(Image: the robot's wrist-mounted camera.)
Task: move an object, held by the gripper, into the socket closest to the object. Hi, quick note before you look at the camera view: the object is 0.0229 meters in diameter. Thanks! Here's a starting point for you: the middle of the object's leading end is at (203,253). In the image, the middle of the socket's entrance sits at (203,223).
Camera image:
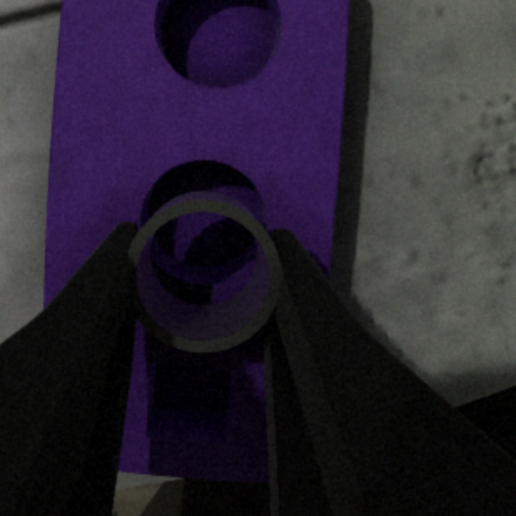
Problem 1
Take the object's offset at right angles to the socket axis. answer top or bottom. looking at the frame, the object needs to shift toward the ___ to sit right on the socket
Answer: top
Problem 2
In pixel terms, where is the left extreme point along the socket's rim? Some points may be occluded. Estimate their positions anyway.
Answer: (139,222)
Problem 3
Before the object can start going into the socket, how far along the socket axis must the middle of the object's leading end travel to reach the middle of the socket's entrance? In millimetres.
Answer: Hard to tell from nearly end-on: roughly 1 to 14 mm. A side view would settle it.
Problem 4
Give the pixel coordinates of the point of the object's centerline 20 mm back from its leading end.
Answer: (202,273)
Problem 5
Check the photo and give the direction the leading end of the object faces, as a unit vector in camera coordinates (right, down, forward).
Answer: [0.00, 0.08, 1.00]
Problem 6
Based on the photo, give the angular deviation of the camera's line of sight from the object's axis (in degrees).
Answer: 8.5°
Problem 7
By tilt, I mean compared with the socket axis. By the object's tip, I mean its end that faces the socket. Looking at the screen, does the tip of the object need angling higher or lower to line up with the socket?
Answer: Higher
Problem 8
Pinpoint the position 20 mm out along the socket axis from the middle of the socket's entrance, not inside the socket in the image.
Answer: (200,245)
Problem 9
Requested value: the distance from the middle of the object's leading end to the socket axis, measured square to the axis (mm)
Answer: 5.1 mm
